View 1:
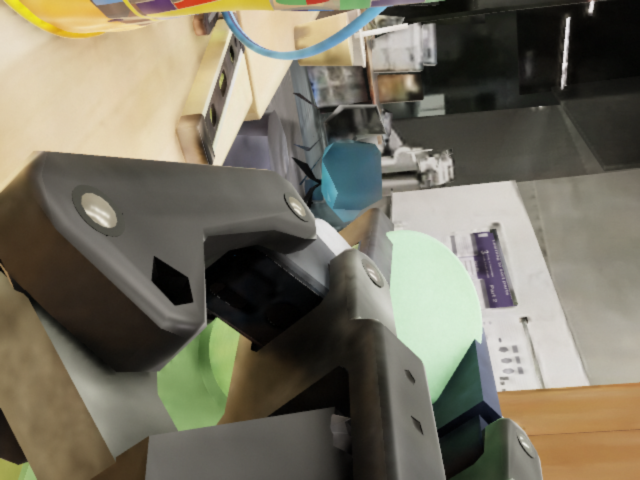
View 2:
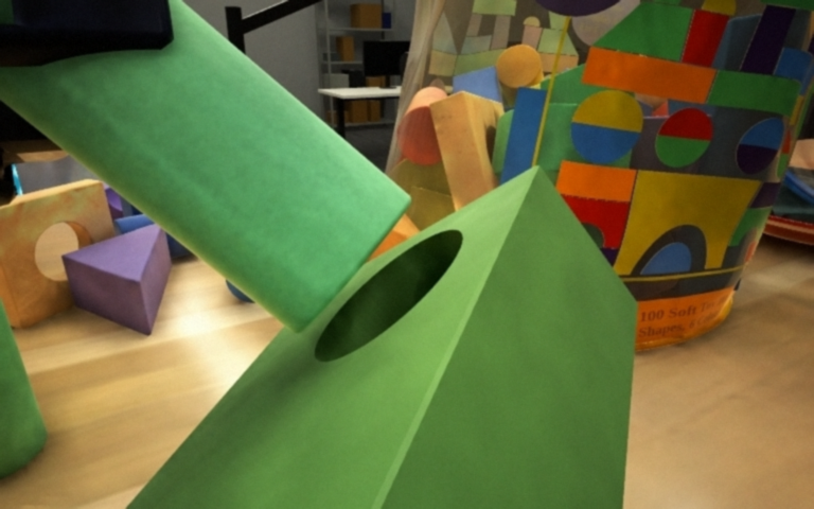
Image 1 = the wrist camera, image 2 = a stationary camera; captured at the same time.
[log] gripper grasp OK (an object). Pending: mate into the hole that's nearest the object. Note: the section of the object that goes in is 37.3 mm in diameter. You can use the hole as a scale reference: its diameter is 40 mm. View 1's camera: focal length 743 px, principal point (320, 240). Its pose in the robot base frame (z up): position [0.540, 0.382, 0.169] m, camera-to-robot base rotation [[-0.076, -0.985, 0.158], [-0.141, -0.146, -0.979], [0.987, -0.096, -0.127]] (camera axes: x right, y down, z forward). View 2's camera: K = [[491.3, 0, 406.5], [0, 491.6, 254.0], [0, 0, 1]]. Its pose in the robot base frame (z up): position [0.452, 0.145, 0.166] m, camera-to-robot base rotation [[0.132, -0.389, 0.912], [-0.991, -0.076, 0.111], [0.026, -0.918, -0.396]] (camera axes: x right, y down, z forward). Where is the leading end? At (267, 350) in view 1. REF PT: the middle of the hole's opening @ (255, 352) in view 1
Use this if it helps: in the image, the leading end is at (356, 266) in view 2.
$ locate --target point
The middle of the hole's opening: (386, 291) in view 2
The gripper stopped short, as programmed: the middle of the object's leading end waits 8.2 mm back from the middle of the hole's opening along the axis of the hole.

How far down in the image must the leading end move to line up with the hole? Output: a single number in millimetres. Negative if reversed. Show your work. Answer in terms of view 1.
Leading end at (267, 350), hole at (255, 352)
Gap along the axis ≈ 8.2 mm
Pushed straight in, it lands at (250, 352)
Its miss has a component of 1.2 px up in the image
Scale that way ≈ 3.36 px/mm
Offset = 1.2 / 3.36 = 0.4 mm
Answer: +0.4

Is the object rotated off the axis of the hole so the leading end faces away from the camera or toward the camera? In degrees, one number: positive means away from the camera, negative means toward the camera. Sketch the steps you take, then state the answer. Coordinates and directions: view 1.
Leading end at (267, 350)
50 mm back along its center line: (360, 329)
If it were straight, that would be at (392, 338)
The difference has a component of 27.9 px toward the camera
At about 2.92 px/mm, that's 27.9 / 2.92 = 9.6 mm
Its tail end leans asin(9.6 / 50) = 11° that way, so its leading end points away from the camera
Answer: +11

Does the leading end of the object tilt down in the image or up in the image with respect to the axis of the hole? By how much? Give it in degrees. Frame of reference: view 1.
down, 3°

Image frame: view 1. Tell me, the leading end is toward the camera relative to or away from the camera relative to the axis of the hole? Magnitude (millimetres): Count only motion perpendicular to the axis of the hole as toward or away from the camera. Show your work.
View 1: leading end at (267, 350), hole at (255, 352)
View 2: leading end at (356, 266), hole at (386, 291)
Let g be the gap along the axis, d the offset away from view 1's camera, and s the offset downward in view 1
s ≈ -0.4 mm
In view 1 it looks 3.5 mm out along the axis: 0.59 g + 0.8 d = 3.5
In view 2 it looks 8.2 mm out along the axis: 0.97 g - 0.1 d - 0.24 s = 8.2
Solving: g = 8.2 mm, d = -1.7 mm
Answer: toward, 1.7 mm
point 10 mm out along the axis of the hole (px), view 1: (275, 350)
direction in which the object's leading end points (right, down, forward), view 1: [-0.50, 0.22, 0.84]
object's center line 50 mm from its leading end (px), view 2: (164, 104)
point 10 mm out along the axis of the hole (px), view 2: (356, 256)
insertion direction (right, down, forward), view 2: [0.62, 0.75, 0.23]
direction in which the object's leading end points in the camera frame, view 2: [0.75, 0.65, 0.11]
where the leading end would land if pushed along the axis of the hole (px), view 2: (381, 294)

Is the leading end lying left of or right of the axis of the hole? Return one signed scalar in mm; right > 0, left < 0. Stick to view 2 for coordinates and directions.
-1.4

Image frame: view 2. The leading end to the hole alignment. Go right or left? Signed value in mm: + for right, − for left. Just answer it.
+1.4
